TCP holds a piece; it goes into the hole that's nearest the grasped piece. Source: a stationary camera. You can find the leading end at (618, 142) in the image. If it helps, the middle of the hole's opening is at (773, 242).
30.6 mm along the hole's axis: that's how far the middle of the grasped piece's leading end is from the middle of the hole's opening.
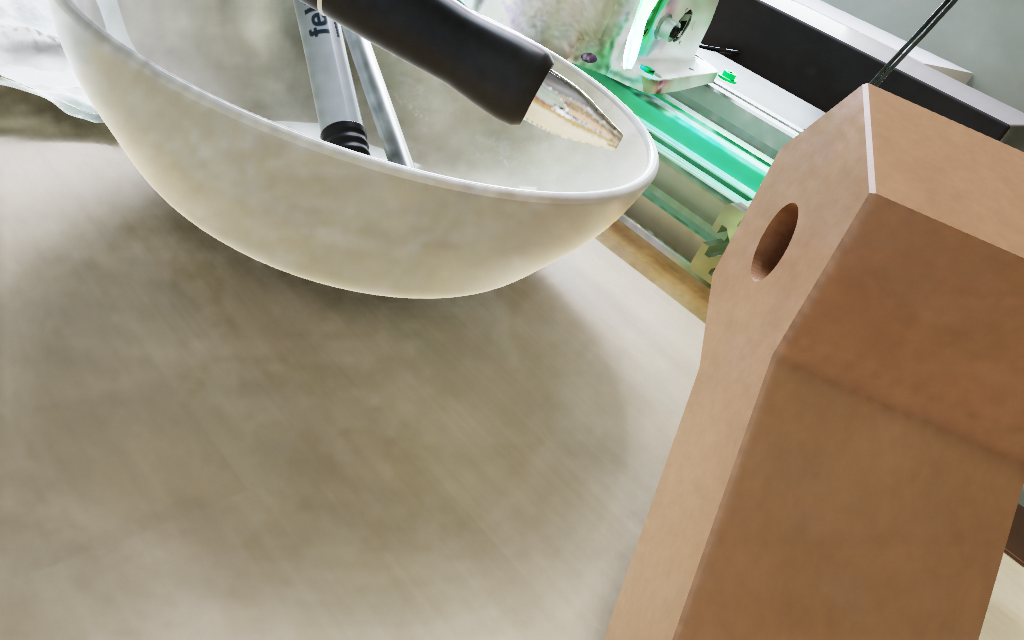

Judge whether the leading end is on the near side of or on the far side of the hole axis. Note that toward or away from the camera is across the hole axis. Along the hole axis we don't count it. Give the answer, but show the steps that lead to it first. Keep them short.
Leading end at (618, 142), hole at (773, 242)
Gap along the axis ≈ 30.6 mm
Pushed straight in, it lands at (805, 223)
Its miss has a component of 19.1 px to the near side
Scale that way ≈ 2.16 px/mm
Offset = 19.1 / 2.16 = 8.8 mm
Final answer: near side
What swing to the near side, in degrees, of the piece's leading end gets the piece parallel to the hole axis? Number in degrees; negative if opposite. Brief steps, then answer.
Leading end at (618, 142)
30 mm back along its center line: (441, 37)
If it were straight, that would be at (431, 61)
The difference has a component of 0.5 px to the near side
At about 1.32 px/mm, that's 0.5 / 1.32 = 0.4 mm
Its tail end leans asin(0.4 / 30) = 1° that way, so its leading end points to the far side
Final answer: 1
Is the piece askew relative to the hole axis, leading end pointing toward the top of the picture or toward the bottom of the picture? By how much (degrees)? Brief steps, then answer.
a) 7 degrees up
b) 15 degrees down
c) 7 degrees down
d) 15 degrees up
Leading end at (618, 142)
30 mm back along its center line: (441, 37)
If it were straight, that would be at (431, 61)
The difference has a component of 26.0 px toward the top of the picture
At about 7.17 px/mm, that's 26.0 / 7.17 = 3.6 mm
Its tail end leans asin(3.6 / 30) = 7° that way, so its leading end points toward the bottom of the picture
Final answer: c
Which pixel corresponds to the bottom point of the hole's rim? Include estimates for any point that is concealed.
(753, 280)
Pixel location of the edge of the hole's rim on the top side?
(794, 202)
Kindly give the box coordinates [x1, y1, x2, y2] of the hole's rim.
[751, 202, 798, 281]
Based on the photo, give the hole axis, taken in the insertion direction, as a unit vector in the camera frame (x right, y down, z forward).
[0.92, 0.39, 0.05]
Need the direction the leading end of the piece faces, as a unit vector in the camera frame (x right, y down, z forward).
[0.87, 0.49, 0.09]
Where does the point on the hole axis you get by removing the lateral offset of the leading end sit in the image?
(602, 168)
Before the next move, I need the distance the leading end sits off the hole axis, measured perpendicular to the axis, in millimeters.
9.9 mm
